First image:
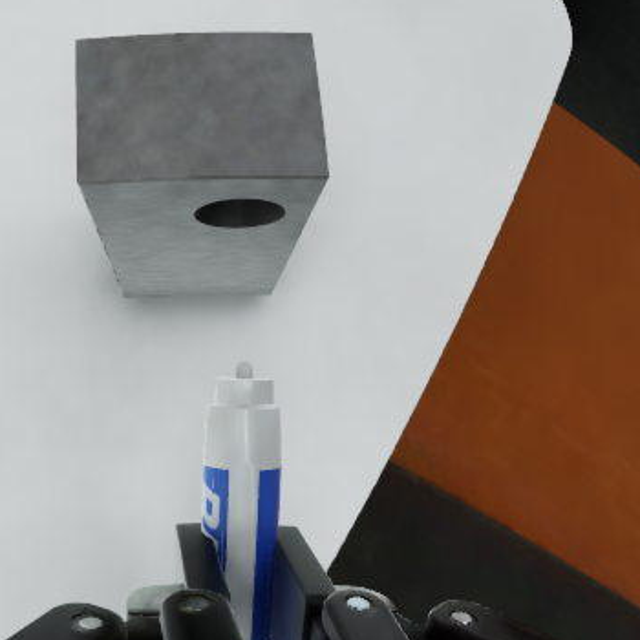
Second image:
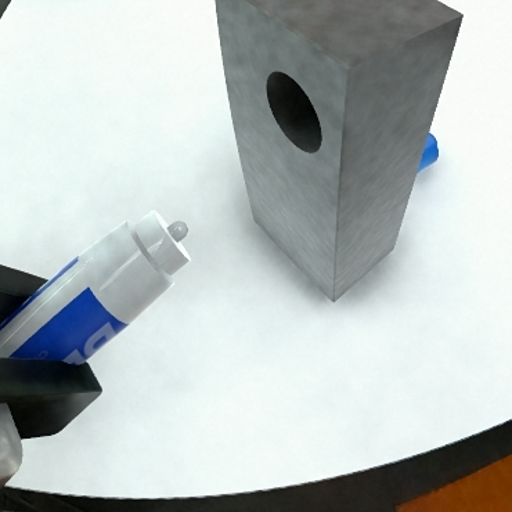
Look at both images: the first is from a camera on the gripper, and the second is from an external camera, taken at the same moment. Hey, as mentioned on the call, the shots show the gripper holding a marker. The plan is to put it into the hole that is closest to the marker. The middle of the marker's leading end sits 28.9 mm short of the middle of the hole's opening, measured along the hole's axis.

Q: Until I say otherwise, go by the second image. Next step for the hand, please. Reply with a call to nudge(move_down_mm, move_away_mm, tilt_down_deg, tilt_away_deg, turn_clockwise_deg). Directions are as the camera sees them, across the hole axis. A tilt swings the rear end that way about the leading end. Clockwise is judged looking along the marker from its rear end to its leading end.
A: nudge(-7.5, -8.9, -3, -8, 0)
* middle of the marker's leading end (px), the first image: (244, 361)
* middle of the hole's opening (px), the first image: (239, 214)
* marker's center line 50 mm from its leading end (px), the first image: (237, 588)
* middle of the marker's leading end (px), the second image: (186, 224)
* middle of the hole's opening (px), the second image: (292, 113)
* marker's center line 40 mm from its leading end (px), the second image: (49, 336)
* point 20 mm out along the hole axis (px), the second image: (208, 162)
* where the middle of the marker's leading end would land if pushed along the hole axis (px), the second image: (295, 152)
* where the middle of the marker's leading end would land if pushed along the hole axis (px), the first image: (238, 231)
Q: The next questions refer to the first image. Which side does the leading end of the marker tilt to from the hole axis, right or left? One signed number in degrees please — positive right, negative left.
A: 3
